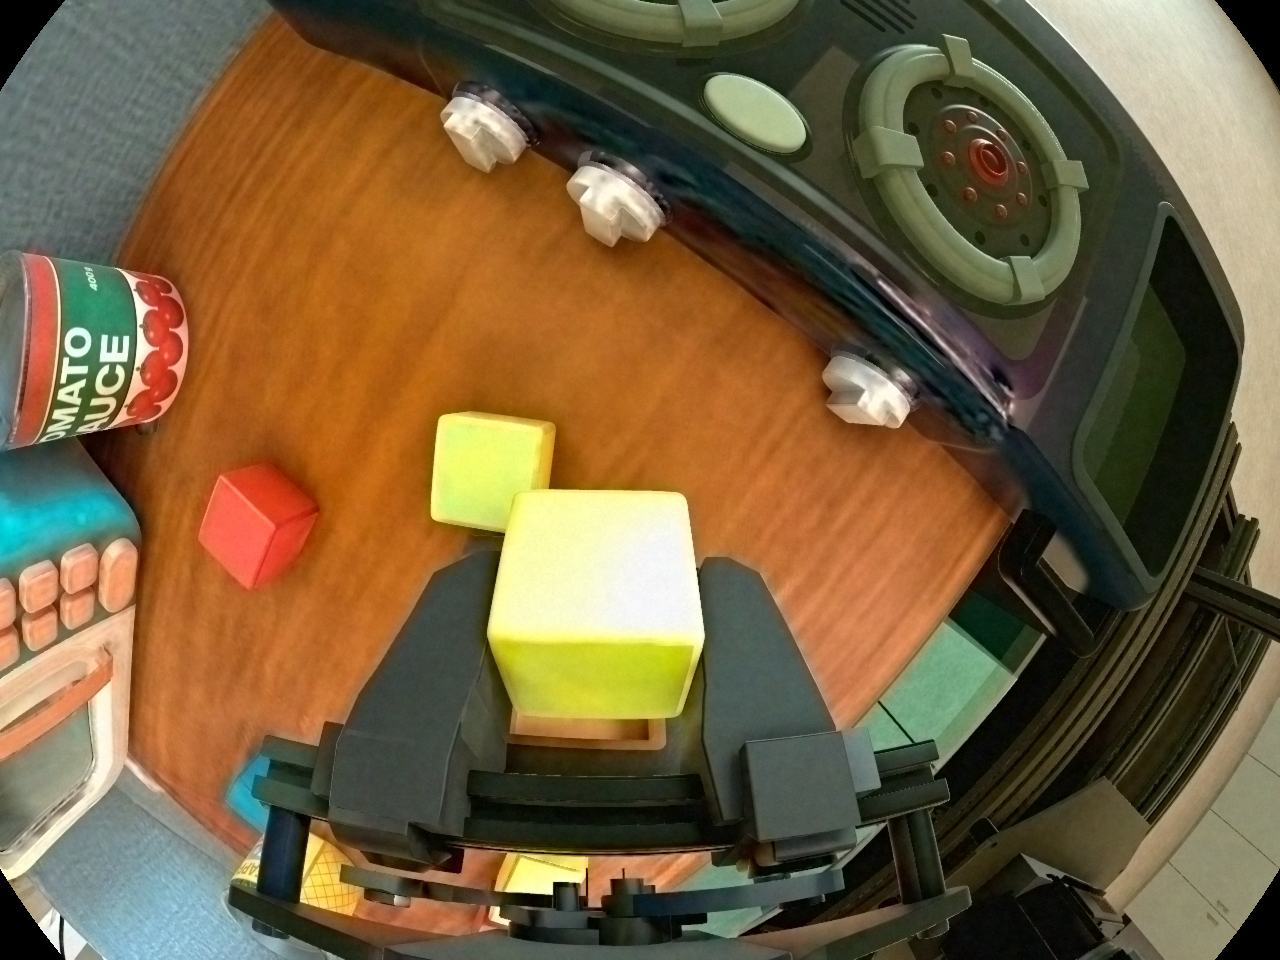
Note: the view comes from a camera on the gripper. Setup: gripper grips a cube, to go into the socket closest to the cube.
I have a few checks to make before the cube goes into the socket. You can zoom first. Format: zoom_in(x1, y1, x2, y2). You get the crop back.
zoom_in(450, 490, 870, 910)
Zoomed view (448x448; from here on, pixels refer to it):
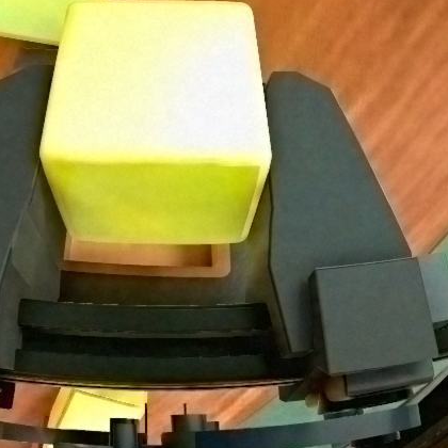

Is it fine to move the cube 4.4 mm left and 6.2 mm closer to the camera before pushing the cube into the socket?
No. That move goes the wrong way. Tilt the cube's rear end 5° farther from the camera, pivoting on its leading end. Move the cube 4.4 mm left and 6.2 mm farther from the camera. Then slide it straight in.

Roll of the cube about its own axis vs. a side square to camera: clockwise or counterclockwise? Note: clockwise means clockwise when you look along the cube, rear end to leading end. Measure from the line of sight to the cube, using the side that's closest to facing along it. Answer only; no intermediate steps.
clockwise
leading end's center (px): (159, 171)
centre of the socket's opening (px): (138, 196)
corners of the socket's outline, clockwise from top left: (72, 133), (214, 139), (218, 266), (50, 258)
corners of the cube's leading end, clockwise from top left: (86, 105), (235, 106), (246, 246), (70, 243)
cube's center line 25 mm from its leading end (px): (156, 86)
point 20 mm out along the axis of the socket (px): (133, 139)
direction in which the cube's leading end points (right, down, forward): [-0.04, 0.75, 0.67]
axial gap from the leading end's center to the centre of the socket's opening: 18.1 mm
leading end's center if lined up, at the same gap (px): (134, 145)
